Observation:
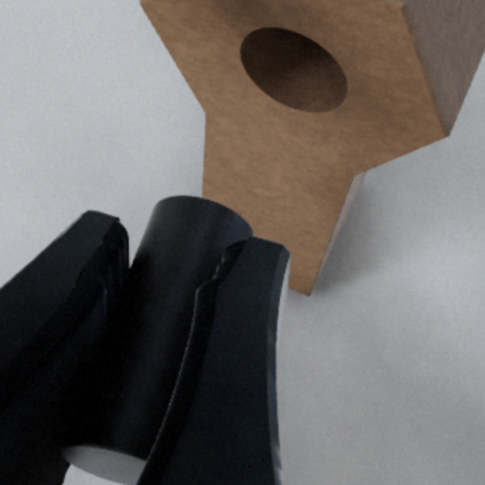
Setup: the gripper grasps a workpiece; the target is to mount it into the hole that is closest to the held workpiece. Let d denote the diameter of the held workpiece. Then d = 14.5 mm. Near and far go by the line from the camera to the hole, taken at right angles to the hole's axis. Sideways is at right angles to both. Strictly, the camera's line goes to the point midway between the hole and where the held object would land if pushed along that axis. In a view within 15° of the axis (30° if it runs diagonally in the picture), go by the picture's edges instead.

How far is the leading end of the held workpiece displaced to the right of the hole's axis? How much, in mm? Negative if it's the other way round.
0
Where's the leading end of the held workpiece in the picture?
[204, 225]
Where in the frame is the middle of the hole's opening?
[293, 71]
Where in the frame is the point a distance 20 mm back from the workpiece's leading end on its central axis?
[159, 353]
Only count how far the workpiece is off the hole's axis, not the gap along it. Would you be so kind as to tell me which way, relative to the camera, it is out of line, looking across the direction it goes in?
Away from the camera
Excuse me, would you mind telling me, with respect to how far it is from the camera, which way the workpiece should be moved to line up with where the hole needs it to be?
Nearer the camera
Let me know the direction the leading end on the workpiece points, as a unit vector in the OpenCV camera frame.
[0.18, -0.83, 0.52]
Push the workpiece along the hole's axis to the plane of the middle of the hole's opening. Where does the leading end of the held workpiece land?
[273, 102]
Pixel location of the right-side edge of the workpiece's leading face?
[253, 243]
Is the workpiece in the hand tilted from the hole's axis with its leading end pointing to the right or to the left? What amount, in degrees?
8° left
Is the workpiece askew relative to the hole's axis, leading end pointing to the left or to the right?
left
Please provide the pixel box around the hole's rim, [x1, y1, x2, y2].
[240, 27, 347, 112]
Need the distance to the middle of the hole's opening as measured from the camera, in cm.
14.3 cm
